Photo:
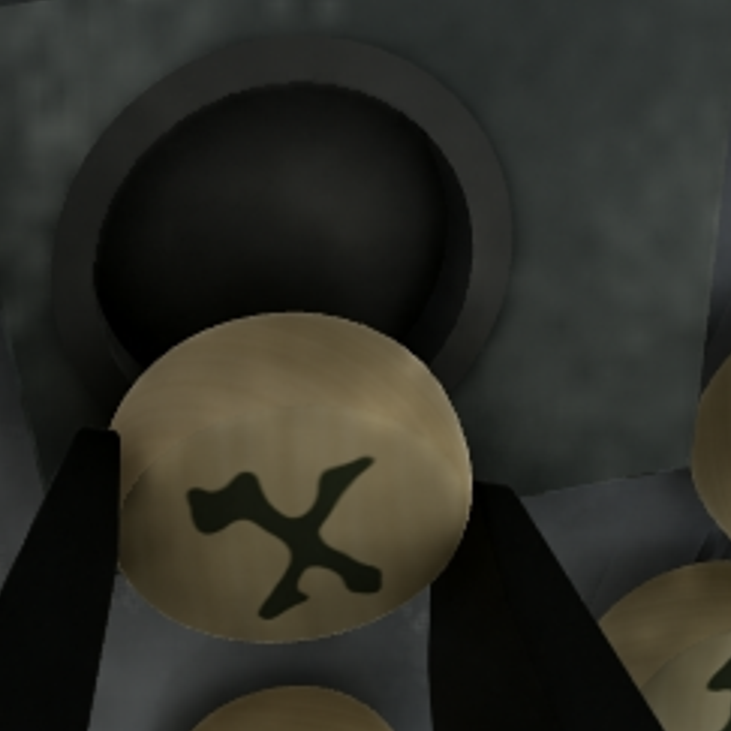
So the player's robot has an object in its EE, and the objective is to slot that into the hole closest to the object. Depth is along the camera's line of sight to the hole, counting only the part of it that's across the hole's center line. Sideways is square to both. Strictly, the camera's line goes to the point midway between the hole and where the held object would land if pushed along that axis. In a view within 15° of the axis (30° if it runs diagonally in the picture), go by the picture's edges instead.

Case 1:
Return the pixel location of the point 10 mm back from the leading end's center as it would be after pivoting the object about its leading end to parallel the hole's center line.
(295, 494)
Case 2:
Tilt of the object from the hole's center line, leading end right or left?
right
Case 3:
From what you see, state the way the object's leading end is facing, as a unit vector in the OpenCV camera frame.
[-0.07, -0.68, 0.73]
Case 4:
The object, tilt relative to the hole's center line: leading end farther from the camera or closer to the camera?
closer
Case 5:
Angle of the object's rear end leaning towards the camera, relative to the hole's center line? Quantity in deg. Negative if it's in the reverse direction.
-10
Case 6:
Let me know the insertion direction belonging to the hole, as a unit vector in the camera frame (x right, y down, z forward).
[-0.13, -0.51, 0.85]
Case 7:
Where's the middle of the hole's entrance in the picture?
(286, 278)
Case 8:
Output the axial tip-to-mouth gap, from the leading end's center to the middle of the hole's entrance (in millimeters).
4.5
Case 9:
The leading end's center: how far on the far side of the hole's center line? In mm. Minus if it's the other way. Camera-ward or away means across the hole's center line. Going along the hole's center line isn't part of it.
14.6
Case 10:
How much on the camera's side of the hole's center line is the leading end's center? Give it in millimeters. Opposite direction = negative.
-14.6
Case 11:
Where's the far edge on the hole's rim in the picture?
(346, 427)
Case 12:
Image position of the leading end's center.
(276, 442)
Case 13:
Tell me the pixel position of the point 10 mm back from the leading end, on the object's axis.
(287, 512)
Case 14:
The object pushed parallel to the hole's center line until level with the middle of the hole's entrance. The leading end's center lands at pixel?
(268, 421)
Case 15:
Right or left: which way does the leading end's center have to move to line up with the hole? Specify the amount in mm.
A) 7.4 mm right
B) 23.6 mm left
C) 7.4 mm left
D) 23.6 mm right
A
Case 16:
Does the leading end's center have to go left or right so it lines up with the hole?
right
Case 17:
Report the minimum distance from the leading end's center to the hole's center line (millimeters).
16.4
